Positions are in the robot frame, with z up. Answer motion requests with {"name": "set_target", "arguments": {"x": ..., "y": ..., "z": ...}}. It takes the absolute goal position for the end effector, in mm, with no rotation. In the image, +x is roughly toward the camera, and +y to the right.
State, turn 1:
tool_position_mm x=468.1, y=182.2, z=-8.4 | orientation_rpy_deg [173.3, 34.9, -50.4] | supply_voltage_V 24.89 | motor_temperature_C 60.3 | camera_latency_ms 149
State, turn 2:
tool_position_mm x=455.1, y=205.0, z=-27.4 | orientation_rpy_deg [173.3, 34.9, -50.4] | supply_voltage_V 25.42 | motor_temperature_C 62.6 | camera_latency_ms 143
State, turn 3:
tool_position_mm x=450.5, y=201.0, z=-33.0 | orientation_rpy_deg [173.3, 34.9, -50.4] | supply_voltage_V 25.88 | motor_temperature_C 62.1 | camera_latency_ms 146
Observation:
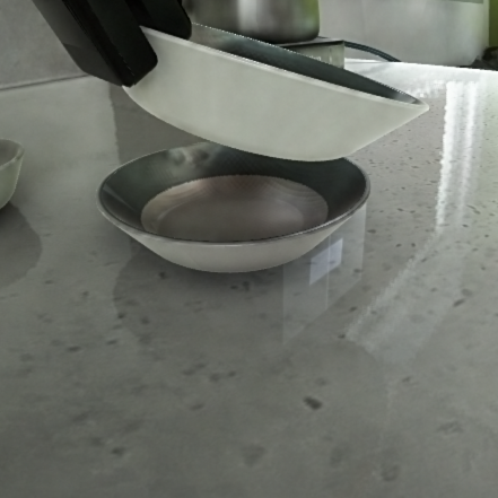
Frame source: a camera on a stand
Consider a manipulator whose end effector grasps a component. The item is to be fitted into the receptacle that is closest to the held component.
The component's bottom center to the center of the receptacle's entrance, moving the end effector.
{"name": "set_target", "arguments": {"x": 423.2, "y": 199.2, "z": -58.9}}
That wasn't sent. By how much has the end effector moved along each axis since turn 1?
x=-17.6, y=18.8, z=-24.6
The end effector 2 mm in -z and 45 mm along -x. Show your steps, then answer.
Now at x=450.5, y=201.0, z=-33.0
Move by x=-45.0, y=0.0, z=-2.0
x: 450.5 - 45.0 = 405.5
y: 201.0 + 0.0 = 201.0
z: -33.0 - 2.0 = -35.0
Answer: {"name": "set_target", "arguments": {"x": 405.5, "y": 201.0, "z": -35.0}}
